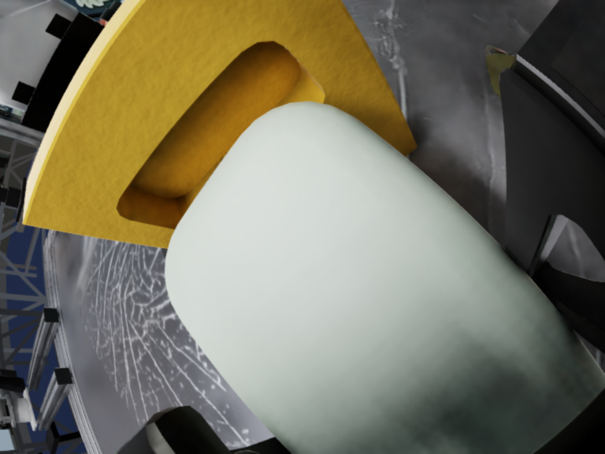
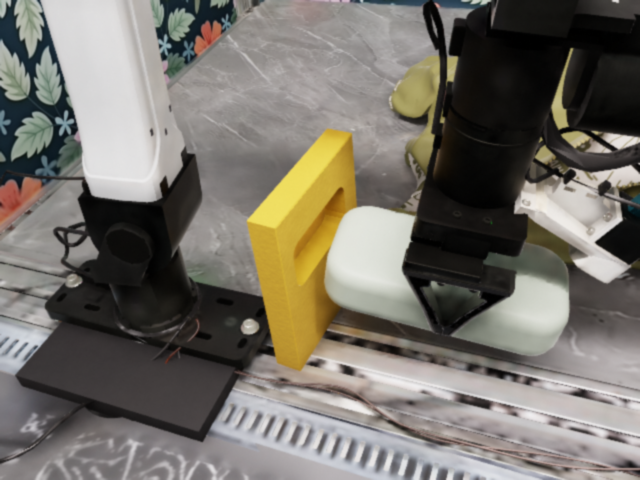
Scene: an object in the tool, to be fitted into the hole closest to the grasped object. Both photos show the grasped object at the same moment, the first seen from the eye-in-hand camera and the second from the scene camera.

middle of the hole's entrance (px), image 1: (215, 153)
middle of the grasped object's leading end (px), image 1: (233, 186)
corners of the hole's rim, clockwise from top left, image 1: (267, 28), (333, 99), (190, 232), (108, 215)
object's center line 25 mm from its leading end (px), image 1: (278, 235)
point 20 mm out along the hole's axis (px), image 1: (233, 196)
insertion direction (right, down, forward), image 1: [-0.44, -0.79, 0.41]
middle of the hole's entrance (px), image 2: (321, 235)
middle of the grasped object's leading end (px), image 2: (332, 248)
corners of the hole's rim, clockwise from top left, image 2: (343, 182), (346, 222), (298, 291), (292, 249)
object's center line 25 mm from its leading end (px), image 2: (364, 256)
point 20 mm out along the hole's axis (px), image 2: (345, 241)
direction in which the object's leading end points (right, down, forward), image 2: [-0.96, -0.24, 0.13]
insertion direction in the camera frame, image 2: [-0.89, -0.24, 0.39]
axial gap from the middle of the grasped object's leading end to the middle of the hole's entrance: 0.0100 m
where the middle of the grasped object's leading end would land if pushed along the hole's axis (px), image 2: (320, 245)
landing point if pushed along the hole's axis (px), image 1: (225, 166)
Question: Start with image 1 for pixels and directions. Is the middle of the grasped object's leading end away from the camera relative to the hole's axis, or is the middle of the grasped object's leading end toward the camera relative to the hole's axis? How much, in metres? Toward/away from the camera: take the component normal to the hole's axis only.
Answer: away, 0.0085 m
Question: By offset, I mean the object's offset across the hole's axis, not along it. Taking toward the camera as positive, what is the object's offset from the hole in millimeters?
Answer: -8.5 mm
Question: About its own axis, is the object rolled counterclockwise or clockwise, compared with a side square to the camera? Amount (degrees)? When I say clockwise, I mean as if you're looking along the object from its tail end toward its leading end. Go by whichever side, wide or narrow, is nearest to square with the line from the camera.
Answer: counterclockwise, 19°
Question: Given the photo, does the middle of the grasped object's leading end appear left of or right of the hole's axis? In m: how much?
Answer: right, 0.0015 m
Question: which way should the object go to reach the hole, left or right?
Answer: left
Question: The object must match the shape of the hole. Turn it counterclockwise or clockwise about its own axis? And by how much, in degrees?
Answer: counterclockwise, 1°
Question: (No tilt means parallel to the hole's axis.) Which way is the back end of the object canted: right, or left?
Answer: It's canted right.
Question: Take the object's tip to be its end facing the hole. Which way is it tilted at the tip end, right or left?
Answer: left
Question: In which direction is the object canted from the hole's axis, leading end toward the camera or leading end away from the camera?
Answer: toward
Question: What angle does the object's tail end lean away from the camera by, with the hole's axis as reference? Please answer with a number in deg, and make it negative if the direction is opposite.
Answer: 3
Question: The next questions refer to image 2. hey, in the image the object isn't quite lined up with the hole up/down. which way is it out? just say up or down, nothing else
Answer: down
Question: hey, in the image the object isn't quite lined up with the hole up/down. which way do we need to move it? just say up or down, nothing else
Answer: up
